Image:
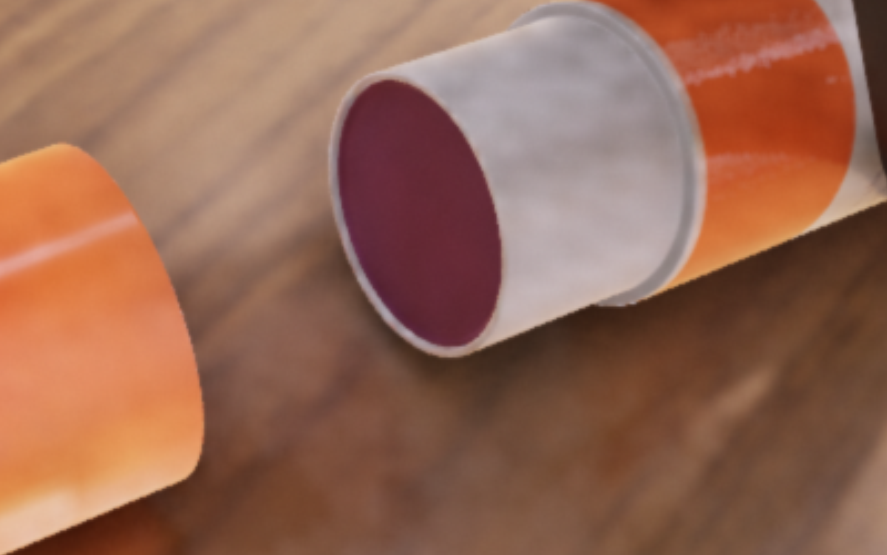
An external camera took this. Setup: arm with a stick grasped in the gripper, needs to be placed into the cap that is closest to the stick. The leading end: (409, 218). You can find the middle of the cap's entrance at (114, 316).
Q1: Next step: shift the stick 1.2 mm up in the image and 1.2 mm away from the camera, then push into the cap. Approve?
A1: Yes. It's already straight, so go ahead.
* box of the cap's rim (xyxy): [41, 155, 197, 468]
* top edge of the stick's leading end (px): (361, 78)
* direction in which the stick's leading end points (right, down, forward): [-0.89, 0.34, -0.31]

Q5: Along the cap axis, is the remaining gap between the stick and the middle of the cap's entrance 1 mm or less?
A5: no
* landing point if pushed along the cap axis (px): (124, 329)
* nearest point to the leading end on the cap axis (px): (396, 207)
